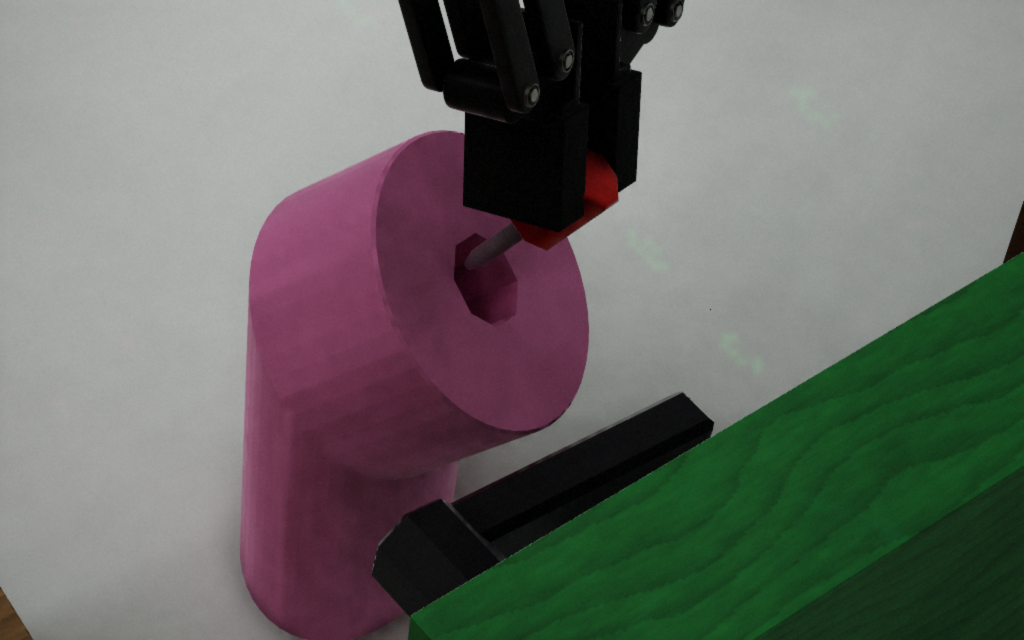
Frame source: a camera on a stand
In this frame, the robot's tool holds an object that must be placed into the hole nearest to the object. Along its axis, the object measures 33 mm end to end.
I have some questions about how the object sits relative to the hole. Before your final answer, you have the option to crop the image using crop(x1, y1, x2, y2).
crop(320, 70, 740, 490)
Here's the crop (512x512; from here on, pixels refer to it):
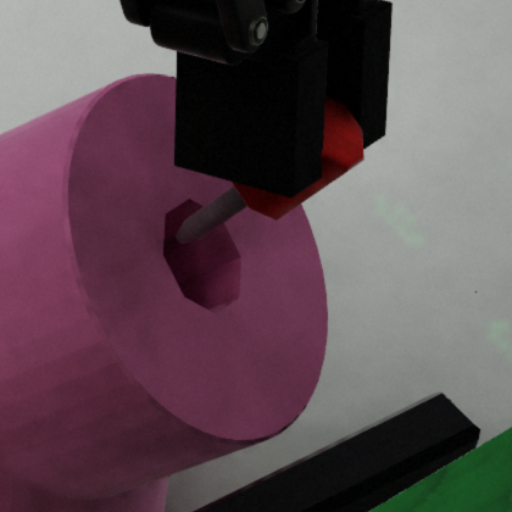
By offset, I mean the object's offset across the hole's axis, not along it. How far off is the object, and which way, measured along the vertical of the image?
3.4 mm toward the top
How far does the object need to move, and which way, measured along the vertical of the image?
3.4 mm toward the bottom
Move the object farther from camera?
Yes
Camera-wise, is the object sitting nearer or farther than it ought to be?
nearer
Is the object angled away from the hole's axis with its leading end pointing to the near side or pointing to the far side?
far side
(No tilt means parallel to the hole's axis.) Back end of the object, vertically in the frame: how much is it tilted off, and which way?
10°, up
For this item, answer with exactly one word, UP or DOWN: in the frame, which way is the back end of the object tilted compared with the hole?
UP
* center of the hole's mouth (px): (202, 256)
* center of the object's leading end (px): (178, 239)
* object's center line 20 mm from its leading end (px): (272, 173)
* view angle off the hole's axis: 52°
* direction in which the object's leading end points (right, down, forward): [-0.64, 0.43, 0.64]
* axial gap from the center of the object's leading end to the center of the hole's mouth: 3.3 mm
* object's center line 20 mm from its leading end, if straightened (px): (287, 194)
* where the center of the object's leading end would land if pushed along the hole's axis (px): (161, 246)
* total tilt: 10°
